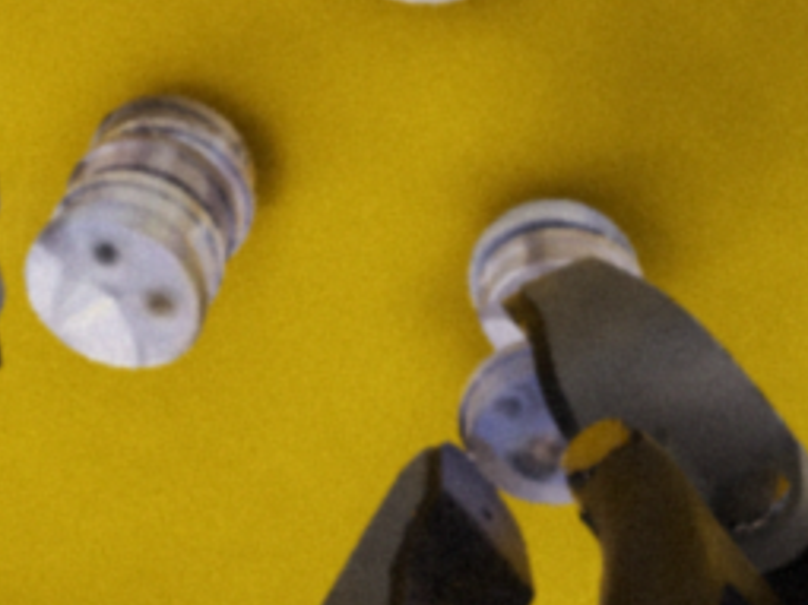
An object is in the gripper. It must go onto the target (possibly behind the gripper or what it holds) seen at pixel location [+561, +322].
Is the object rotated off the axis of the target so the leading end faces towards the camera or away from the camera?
away
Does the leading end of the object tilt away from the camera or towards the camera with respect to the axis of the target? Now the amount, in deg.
5.4° away
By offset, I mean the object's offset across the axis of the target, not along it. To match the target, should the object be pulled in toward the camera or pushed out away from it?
Pushed out
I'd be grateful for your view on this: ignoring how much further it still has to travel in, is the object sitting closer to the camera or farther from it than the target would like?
closer
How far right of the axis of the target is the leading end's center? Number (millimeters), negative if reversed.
-0.5
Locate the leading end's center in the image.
(554, 410)
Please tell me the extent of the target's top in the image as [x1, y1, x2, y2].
[483, 259, 640, 380]
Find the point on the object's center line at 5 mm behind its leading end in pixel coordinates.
(555, 432)
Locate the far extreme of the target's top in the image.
(558, 381)
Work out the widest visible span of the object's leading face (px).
190
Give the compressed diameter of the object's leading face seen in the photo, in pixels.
150
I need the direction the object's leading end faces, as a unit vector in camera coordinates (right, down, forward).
[-0.10, -0.41, 0.91]
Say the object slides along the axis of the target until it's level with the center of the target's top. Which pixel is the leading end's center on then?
(558, 313)
